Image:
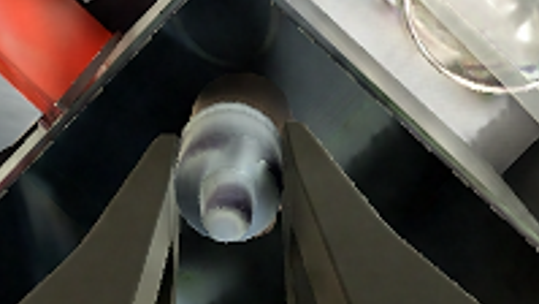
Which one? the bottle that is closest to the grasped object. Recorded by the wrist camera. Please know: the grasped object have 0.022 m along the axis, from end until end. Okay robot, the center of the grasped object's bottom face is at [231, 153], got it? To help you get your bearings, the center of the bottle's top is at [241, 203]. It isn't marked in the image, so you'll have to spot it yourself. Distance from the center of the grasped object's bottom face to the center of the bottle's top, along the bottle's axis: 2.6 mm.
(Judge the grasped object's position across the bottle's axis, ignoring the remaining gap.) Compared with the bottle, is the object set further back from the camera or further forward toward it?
Further forward
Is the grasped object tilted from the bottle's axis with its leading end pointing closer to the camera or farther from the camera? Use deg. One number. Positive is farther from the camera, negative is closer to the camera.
0
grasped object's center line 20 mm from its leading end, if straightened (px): [228, 215]
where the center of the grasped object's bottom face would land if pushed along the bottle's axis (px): [232, 147]
